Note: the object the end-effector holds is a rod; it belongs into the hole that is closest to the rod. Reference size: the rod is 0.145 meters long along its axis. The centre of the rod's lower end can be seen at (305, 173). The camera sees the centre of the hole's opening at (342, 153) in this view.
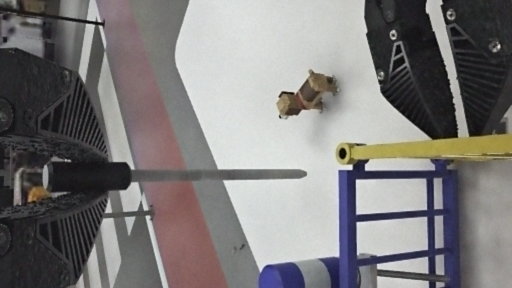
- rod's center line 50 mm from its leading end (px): (236, 174)
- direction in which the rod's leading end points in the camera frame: [0.80, 0.03, 0.60]
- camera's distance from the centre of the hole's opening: 29.2 cm
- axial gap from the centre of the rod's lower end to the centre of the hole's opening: 27.2 mm
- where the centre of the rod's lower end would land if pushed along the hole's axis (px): (340, 173)
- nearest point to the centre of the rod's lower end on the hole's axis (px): (307, 152)
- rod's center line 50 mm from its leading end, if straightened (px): (231, 174)
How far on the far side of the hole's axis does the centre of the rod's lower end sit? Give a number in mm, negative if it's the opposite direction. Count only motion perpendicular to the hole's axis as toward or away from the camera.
+2.2
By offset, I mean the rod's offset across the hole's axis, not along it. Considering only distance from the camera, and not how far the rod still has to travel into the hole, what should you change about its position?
Move it closer to the camera
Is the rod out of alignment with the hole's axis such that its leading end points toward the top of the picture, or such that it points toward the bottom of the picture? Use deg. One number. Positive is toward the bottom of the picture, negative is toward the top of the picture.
0
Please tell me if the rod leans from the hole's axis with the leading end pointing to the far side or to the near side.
far side
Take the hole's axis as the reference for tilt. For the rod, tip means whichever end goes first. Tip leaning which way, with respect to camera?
Away from the camera.
